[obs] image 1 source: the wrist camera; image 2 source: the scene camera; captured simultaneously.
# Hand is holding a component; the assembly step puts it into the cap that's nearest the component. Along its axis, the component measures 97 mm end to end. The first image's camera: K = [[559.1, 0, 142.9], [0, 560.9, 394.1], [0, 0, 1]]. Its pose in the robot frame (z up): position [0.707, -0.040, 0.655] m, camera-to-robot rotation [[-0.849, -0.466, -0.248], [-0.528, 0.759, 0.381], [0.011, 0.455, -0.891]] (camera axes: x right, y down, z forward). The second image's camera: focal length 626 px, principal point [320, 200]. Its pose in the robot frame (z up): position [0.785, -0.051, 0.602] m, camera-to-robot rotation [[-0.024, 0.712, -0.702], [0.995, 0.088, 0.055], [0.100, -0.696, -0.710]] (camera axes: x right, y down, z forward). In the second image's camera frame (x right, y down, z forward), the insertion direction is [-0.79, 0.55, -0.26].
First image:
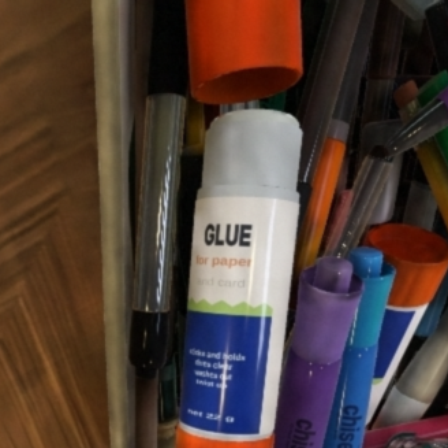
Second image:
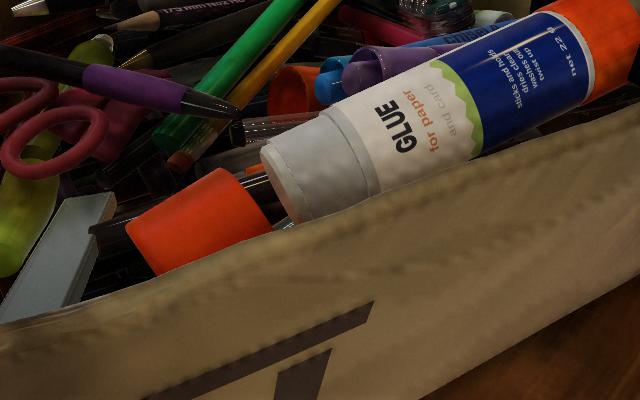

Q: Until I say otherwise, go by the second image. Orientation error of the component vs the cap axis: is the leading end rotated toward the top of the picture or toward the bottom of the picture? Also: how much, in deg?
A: up, 7°

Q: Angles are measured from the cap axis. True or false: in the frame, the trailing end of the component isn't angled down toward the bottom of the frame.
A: False

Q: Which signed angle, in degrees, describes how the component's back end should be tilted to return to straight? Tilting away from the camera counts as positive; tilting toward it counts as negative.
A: +6°

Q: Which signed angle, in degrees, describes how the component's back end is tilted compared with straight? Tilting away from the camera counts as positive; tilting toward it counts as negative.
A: -6°

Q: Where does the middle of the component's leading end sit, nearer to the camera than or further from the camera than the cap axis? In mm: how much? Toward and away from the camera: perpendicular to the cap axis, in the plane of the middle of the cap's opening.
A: further, 0.5 mm
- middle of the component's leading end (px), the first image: [254, 121]
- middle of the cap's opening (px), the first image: [245, 86]
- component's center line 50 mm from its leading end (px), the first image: [238, 320]
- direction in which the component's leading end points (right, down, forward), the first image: [0.05, -0.98, -0.17]
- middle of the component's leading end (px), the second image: [279, 191]
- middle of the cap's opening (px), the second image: [253, 216]
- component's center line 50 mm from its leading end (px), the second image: [457, 99]
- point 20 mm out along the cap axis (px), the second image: [321, 170]
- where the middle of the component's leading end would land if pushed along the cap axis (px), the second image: [249, 211]
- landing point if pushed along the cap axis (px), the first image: [252, 85]
